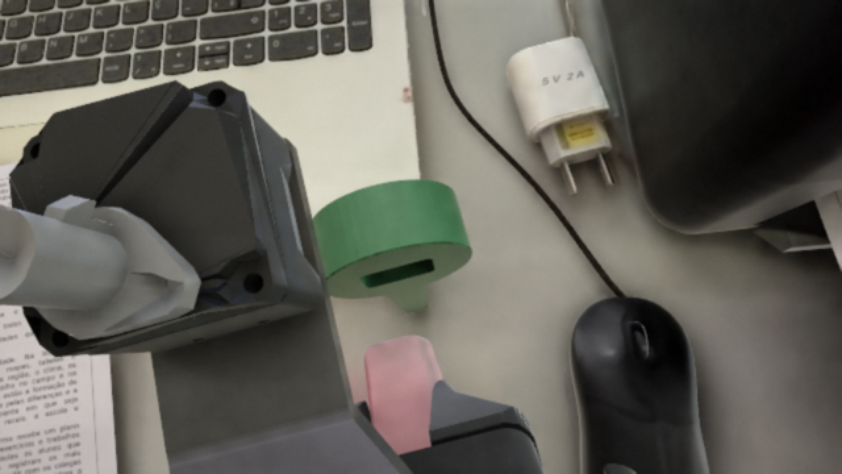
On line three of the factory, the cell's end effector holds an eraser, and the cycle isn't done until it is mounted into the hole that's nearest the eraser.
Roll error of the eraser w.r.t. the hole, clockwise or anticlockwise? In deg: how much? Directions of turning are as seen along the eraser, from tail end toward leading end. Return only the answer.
9 deg anticlockwise

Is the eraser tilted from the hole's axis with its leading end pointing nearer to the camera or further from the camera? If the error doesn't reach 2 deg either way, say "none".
none

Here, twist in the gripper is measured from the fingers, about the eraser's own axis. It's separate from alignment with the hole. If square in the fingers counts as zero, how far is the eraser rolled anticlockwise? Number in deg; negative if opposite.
+6

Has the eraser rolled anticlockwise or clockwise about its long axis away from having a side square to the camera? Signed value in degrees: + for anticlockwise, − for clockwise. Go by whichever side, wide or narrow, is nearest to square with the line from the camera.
+15
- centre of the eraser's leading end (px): [395, 340]
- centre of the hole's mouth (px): [398, 273]
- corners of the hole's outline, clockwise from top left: [358, 277], [432, 257], [435, 270], [368, 288]
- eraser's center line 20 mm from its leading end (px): [408, 396]
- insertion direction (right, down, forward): [-0.24, -0.91, 0.33]
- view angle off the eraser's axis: 82 deg
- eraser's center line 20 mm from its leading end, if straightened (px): [408, 396]
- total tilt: 1 deg
